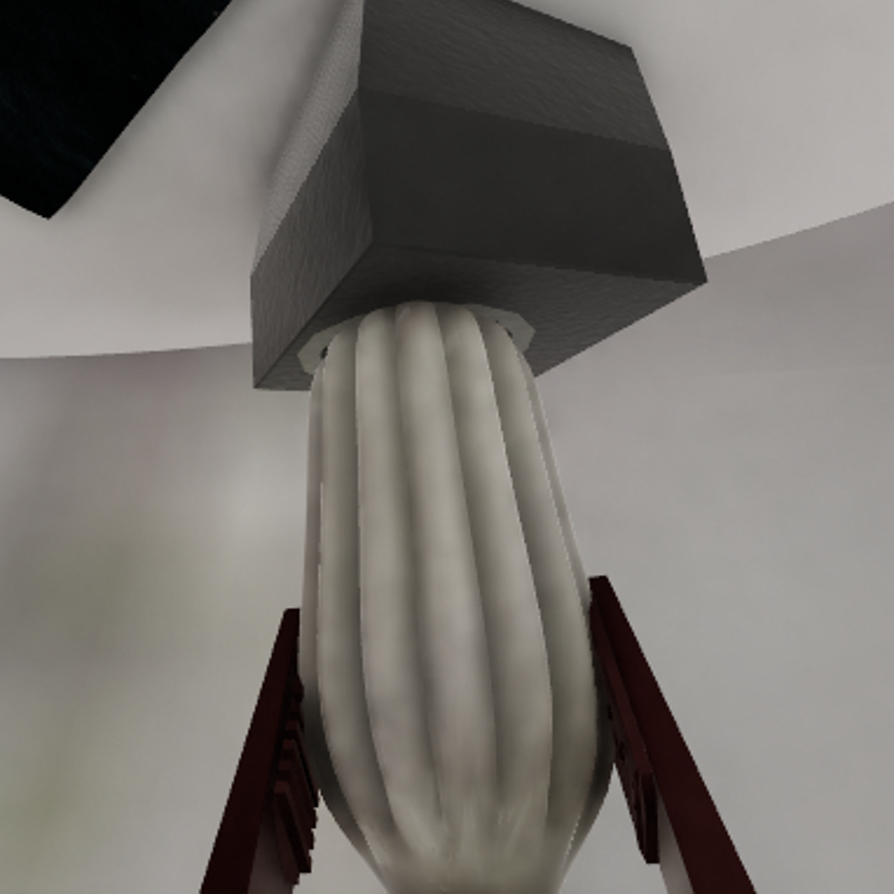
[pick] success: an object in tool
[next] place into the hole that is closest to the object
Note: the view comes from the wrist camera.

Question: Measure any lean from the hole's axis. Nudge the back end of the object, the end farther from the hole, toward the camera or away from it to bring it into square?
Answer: Away from it

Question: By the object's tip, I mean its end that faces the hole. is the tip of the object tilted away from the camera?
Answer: yes

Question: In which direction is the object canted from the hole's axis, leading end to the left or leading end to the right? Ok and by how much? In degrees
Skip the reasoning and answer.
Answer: 0°

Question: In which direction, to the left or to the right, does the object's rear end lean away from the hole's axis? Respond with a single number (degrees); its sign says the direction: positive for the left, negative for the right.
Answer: 0

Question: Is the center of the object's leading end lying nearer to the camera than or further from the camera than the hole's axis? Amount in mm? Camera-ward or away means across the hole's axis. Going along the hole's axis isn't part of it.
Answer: nearer, 24.4 mm

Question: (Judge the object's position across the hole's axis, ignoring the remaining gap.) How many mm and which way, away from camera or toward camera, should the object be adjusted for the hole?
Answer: 24.4 mm away from the camera.
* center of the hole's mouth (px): (415, 351)
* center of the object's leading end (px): (416, 354)
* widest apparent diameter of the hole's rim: 192 px
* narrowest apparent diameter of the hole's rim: 65 px
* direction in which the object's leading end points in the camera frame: [-0.03, -0.76, 0.64]
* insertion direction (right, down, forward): [-0.08, -0.93, 0.37]
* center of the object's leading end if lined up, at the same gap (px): (418, 380)
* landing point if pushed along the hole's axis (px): (412, 322)
